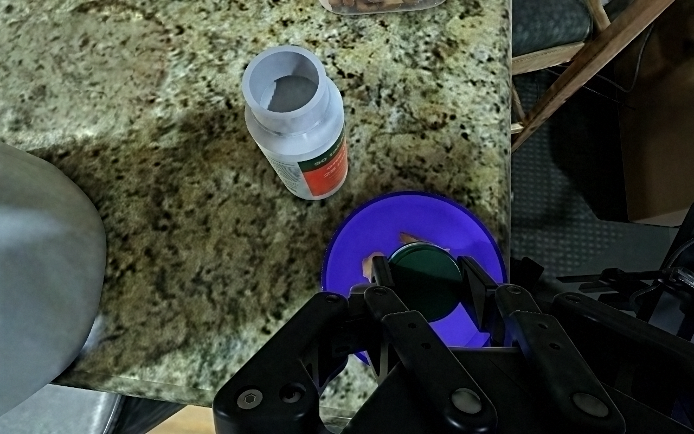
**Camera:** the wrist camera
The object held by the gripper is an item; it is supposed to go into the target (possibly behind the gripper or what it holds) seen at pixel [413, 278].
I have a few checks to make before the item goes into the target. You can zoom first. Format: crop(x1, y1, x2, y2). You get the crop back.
crop(220, 94, 560, 434)
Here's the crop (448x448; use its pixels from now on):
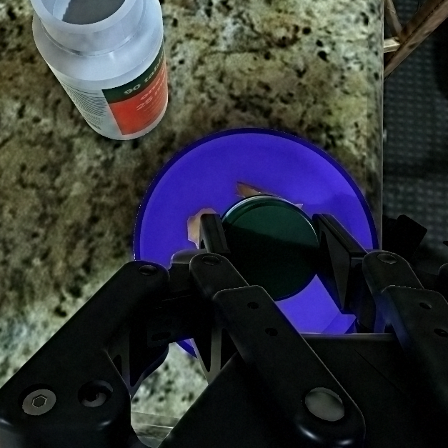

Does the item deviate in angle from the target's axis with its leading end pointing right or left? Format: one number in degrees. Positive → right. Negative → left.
-0.6

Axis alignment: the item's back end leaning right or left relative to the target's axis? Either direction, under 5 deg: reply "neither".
neither

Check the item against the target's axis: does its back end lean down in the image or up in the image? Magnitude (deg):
down, 17.4 deg

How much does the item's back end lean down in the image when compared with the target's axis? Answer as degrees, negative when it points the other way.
17.4

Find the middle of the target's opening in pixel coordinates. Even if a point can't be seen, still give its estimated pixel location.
[255, 243]

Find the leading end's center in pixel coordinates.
[262, 242]

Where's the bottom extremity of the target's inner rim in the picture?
[261, 370]

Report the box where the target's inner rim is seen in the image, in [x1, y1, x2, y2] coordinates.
[140, 133, 373, 369]

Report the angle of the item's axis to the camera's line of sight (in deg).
19.0 deg

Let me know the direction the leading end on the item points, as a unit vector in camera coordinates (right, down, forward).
[0.02, -0.07, 1.00]

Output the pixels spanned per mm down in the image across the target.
2.2

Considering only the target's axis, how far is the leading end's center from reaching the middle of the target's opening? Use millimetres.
Hard to tell when looking along the axis: roughly 24 to 45 mm. A look from the side would settle it.

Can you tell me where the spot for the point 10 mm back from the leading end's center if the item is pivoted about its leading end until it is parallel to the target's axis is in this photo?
[267, 241]

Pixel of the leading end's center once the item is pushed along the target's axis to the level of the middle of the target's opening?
[251, 244]
